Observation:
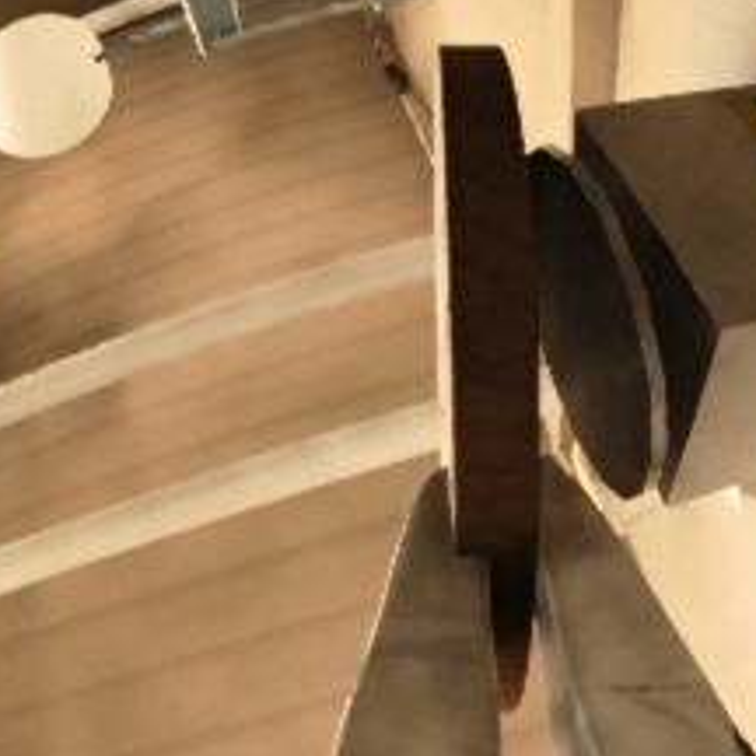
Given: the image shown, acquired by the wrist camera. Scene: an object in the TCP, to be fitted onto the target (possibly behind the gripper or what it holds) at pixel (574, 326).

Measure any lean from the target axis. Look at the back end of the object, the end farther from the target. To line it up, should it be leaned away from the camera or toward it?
Toward it
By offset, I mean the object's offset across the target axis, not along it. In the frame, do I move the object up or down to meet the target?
up
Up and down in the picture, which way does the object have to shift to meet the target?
Up
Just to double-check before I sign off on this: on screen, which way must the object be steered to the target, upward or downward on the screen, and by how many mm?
Upward, 6.3 mm
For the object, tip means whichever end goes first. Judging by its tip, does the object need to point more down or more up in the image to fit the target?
up
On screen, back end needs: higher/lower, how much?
Lower, 15°
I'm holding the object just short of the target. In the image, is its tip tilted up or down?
Down
